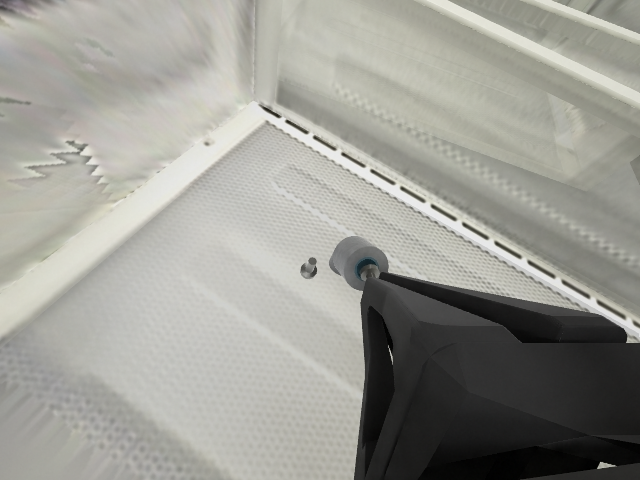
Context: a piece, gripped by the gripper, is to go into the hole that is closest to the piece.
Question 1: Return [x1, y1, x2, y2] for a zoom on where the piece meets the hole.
[320, 200, 420, 300]
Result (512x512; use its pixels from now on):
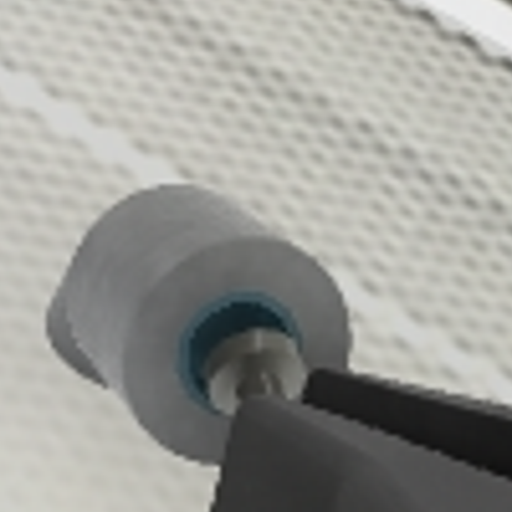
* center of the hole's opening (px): [239, 354]
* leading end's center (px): [250, 364]
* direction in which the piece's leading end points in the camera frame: [-0.13, -0.65, 0.75]
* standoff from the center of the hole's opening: 2.3 mm
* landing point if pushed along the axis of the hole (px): [241, 355]
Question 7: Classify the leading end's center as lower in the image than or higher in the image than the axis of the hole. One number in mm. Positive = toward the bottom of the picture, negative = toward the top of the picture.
+0.2
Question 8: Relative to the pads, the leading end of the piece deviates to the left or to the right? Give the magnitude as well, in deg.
Unclear from this view: somewhere between 11.0 degrees left and 26.0 degrees right. A closer look or another angle would help.
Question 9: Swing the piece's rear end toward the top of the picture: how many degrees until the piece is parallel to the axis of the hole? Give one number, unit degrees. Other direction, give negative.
+26.4
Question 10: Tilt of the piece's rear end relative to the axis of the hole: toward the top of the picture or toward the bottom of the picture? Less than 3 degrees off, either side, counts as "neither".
down
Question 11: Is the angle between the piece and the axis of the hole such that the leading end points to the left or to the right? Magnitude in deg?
3.1 degrees right
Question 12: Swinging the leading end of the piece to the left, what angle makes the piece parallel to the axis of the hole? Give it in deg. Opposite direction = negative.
+3.1
